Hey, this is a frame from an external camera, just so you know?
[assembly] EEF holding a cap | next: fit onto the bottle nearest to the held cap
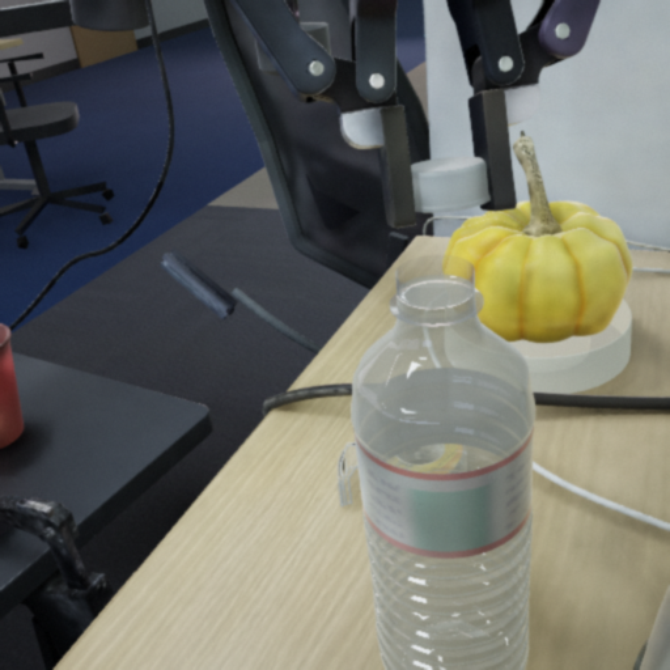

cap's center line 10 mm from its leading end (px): (445, 171)
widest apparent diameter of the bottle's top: 78 px
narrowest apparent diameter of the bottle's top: 35 px
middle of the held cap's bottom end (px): (447, 201)
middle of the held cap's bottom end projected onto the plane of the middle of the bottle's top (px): (449, 265)
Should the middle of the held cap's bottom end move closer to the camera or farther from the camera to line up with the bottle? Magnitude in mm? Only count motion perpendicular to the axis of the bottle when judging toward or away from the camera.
19.5 mm closer
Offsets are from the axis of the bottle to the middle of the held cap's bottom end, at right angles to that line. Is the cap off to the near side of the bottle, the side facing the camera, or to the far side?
far
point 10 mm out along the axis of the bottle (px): (434, 263)
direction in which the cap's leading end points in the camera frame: [0.13, 0.92, 0.37]
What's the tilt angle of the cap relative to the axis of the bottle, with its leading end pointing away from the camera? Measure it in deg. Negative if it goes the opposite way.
-7
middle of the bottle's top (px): (435, 291)
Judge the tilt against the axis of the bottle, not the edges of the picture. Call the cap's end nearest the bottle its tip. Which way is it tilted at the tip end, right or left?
right
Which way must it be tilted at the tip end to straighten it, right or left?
left
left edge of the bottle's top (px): (396, 293)
